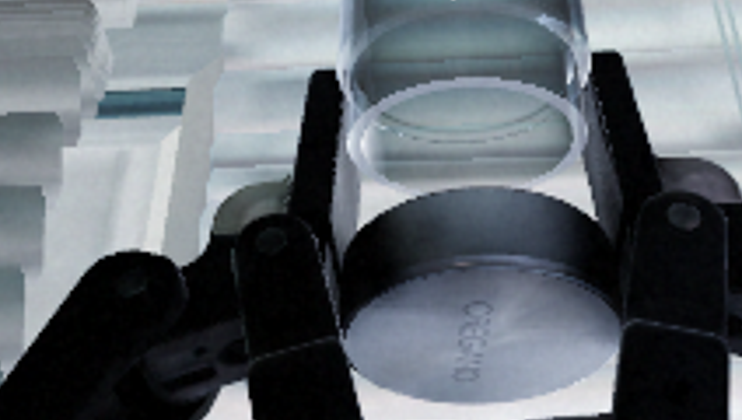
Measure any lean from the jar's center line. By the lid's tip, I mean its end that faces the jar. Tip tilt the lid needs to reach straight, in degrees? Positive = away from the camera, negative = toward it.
-11°

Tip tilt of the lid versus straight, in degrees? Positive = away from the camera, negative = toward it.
+11°

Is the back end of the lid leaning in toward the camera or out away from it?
toward

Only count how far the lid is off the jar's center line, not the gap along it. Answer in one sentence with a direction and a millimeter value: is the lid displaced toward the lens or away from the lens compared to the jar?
It is displaced 13 mm away from the lens.

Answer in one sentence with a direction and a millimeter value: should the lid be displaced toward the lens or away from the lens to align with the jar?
It should be displaced 13 mm toward the lens.

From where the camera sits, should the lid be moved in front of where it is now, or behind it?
in front
